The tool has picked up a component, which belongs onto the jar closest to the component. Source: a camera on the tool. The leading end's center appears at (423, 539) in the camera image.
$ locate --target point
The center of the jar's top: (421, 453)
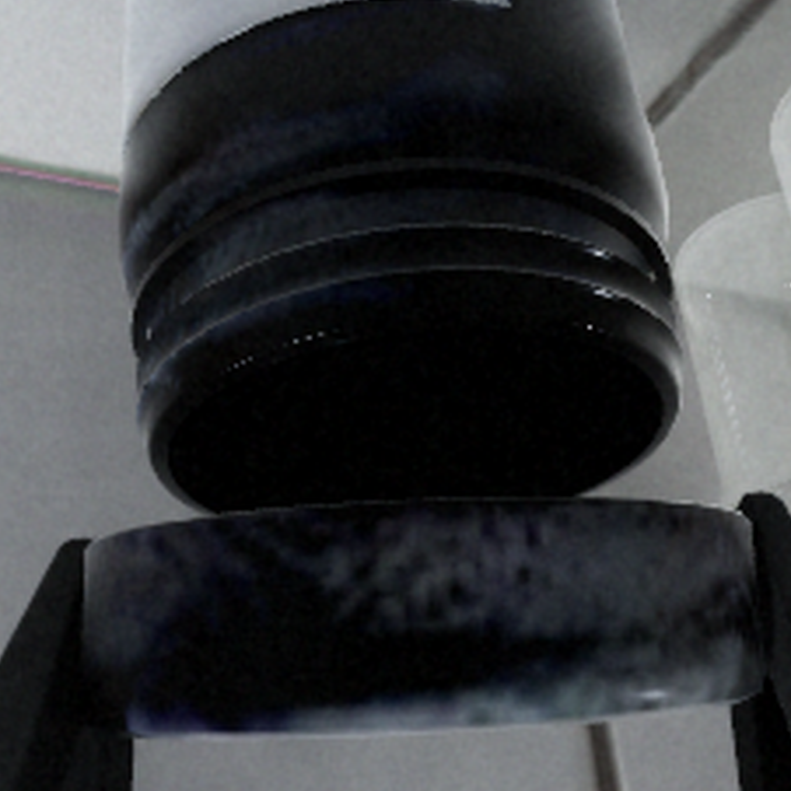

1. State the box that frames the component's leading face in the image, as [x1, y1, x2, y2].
[85, 495, 749, 565]
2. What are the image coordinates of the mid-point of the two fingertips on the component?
(423, 534)
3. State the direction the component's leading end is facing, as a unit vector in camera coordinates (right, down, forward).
[-0.05, -0.98, 0.21]
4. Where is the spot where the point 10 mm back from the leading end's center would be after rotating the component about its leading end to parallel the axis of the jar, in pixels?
(433, 635)
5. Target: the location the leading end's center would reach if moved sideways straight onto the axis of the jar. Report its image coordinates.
(431, 550)
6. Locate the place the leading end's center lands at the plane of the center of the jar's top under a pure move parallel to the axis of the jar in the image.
(413, 440)
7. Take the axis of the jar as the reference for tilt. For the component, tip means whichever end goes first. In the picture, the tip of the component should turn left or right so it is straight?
left
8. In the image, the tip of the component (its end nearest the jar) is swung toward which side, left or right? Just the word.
right
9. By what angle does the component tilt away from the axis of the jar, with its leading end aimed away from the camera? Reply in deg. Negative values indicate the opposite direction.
-14
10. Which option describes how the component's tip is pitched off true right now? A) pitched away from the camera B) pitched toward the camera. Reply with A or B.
B
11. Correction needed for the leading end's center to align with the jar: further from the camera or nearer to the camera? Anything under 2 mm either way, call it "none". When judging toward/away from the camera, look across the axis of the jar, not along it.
Further
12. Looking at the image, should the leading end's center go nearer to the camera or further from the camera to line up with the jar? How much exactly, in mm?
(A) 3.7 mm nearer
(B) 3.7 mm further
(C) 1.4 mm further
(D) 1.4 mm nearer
B
